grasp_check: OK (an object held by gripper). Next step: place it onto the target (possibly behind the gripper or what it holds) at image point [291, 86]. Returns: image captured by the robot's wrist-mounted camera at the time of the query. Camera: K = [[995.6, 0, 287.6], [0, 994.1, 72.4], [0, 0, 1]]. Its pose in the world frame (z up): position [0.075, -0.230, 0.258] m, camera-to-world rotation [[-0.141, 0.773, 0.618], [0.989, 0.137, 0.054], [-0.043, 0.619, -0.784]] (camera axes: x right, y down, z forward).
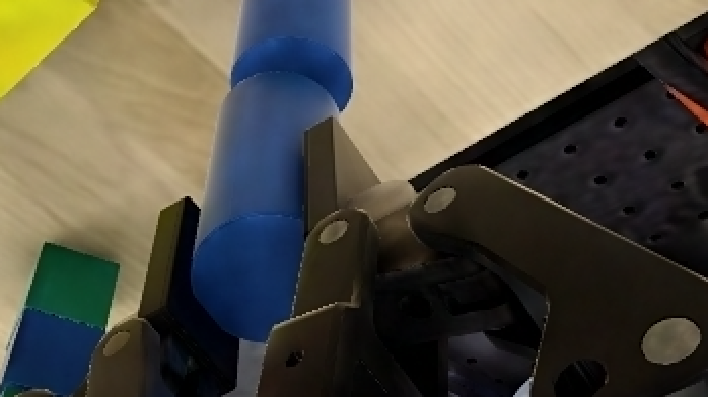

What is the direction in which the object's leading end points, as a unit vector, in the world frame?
[0.23, 0.01, -0.97]
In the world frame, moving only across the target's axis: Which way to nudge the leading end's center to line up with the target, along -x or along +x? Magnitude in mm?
5.4 mm -x
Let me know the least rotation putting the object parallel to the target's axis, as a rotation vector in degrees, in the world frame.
[0, 14, 0]
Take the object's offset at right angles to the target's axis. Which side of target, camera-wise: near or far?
Far.
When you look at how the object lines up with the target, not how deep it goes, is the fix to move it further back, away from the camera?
No
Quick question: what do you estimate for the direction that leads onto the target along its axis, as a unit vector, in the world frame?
[0.00, 0.00, -1.00]
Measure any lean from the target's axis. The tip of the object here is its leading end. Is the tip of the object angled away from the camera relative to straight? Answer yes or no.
yes
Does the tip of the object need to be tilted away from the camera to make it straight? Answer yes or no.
no
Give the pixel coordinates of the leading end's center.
(279,126)
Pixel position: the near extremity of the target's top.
(295,36)
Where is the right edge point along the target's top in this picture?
(353,90)
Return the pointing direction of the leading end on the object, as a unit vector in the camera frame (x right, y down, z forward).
[0.02, -0.42, 0.91]
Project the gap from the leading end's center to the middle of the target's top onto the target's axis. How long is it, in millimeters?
8.9 mm
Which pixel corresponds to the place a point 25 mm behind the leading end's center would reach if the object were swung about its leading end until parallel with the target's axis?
(273,203)
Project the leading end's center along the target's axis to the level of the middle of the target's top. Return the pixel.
(280,102)
